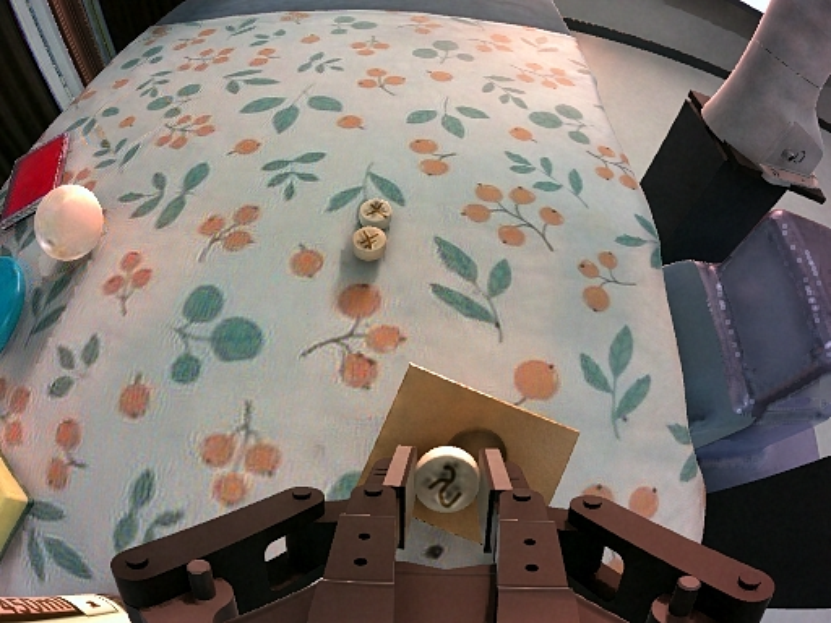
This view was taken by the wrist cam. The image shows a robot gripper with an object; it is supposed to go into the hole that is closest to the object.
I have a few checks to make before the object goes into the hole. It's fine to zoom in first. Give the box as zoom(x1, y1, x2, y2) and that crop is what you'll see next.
zoom(330, 360, 530, 560)
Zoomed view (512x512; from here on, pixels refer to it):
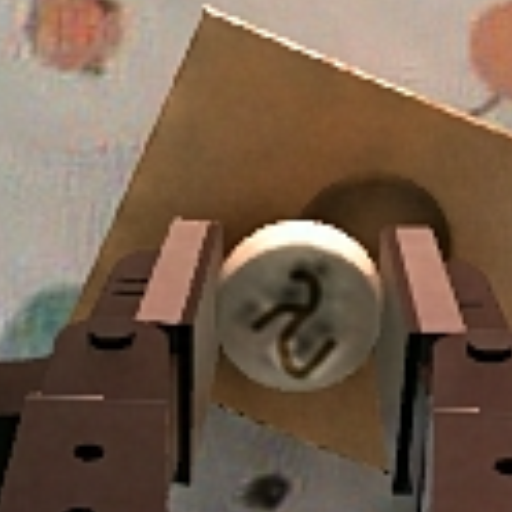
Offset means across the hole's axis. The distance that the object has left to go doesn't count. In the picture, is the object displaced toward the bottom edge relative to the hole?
Yes
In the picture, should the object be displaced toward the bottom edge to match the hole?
No
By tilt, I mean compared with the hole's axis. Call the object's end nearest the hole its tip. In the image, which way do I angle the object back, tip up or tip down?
Tip down
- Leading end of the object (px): (298, 293)
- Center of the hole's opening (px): (372, 255)
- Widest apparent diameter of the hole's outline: 168 px
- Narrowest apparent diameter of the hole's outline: 162 px
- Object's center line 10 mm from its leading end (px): (297, 319)
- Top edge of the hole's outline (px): (372, 172)
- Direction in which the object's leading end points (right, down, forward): [0.09, 0.00, 1.00]
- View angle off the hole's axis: 8°
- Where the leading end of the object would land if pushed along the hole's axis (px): (300, 277)
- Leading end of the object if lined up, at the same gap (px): (377, 268)
